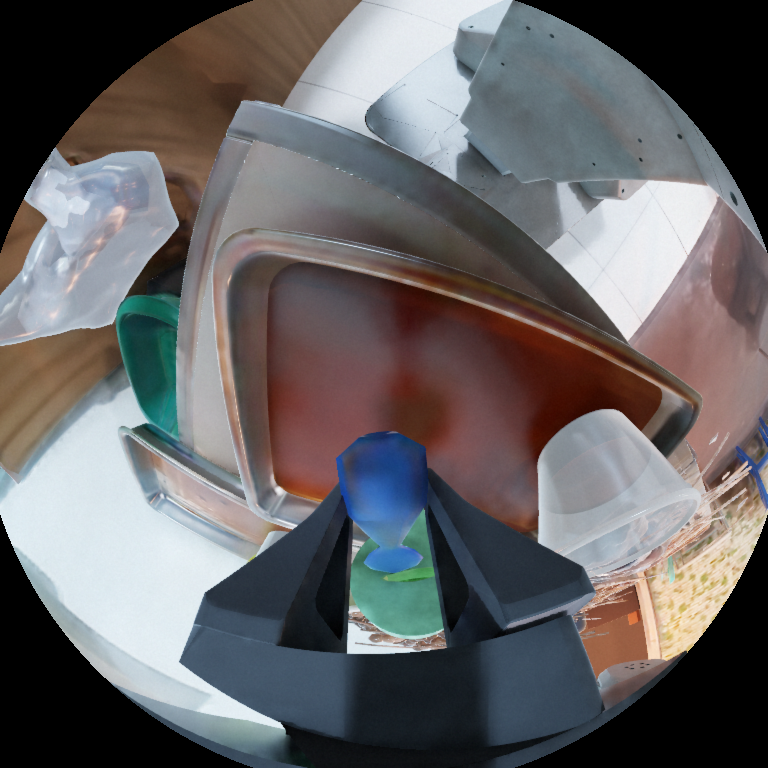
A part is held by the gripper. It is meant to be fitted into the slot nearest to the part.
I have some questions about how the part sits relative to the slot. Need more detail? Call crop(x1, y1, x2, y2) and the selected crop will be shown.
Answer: crop(300, 440, 480, 620)
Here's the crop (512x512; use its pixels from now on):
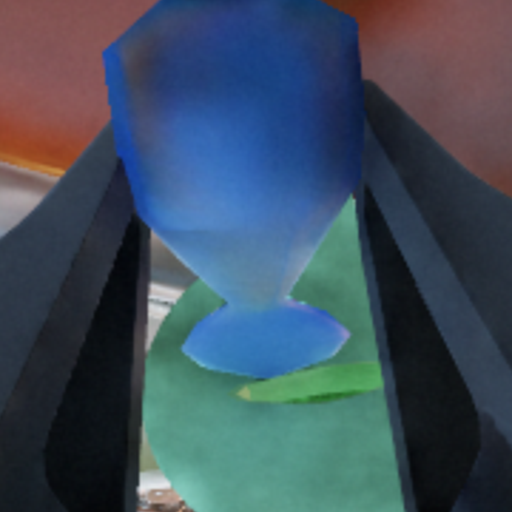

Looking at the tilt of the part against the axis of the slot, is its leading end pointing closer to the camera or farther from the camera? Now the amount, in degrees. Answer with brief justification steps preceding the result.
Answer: Leading end at (269, 371)
50 mm back along its center line: (259, 288)
If it were straight, that would be at (258, 287)
The difference has a component of 1.0 px closer to the camera
At about 5.25 px/mm, that's 1.0 / 5.25 = 0.2 mm
Its tail end leans asin(0.2 / 50) = 0° that way
Final answer: 0 deg

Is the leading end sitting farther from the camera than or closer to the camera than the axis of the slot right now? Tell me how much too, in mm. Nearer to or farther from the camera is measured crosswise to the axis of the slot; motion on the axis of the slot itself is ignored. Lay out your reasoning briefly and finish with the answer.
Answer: Leading end at (269, 371), slot at (324, 384)
Gap along the axis ≈ 1.4 mm
Pushed straight in, it lands at (270, 373)
Its miss has a component of 13.7 px farther from the camera
Scale that way ≈ 4.08 px/mm
Offset = 13.7 / 4.08 = 3.4 mm
Final answer: farther, 3.4 mm

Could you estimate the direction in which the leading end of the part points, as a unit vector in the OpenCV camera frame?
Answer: [0.06, 0.82, 0.57]

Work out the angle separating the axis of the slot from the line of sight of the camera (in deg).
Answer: 16 deg

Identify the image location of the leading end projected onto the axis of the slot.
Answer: (324, 382)

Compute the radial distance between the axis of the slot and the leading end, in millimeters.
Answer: 12.2 mm

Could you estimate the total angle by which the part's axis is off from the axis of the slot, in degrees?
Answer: 0 deg
